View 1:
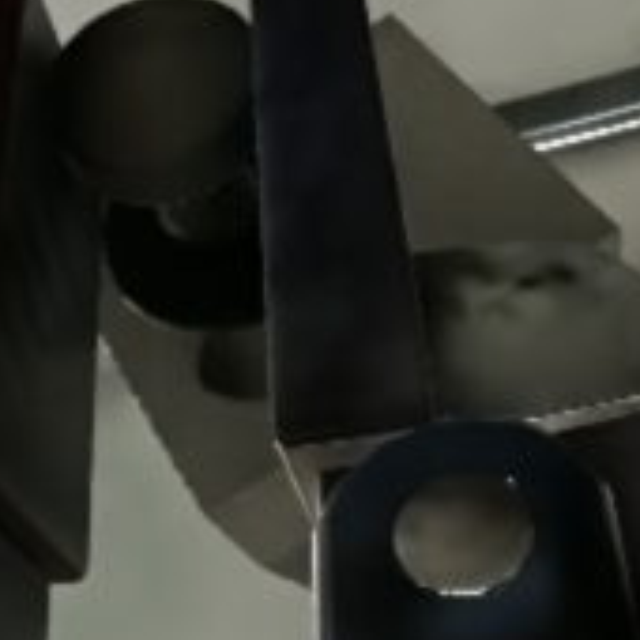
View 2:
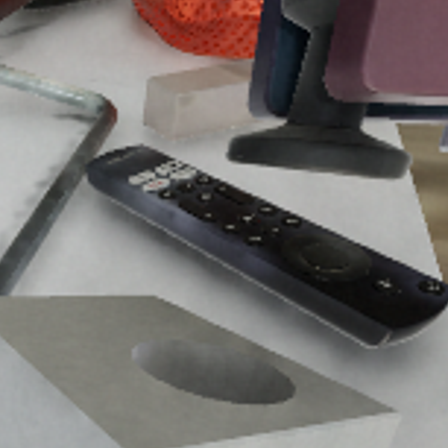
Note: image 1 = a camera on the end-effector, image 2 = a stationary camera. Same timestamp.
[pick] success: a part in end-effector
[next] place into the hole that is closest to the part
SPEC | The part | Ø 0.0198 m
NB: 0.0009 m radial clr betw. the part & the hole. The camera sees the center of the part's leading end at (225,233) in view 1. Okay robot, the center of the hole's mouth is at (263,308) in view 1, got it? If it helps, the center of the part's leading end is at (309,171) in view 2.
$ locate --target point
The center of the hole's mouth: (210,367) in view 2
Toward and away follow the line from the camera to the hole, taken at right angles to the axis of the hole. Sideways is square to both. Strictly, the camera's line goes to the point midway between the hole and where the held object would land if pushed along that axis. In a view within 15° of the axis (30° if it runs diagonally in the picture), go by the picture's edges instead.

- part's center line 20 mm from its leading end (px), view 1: (156,90)
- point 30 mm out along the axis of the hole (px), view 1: (184,155)
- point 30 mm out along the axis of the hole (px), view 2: (276,133)
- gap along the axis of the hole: 26.4 mm
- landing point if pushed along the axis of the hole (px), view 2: (248,366)
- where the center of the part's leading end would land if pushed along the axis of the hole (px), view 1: (289,355)
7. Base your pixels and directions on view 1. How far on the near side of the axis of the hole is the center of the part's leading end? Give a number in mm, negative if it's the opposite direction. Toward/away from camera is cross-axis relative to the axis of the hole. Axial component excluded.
6.6
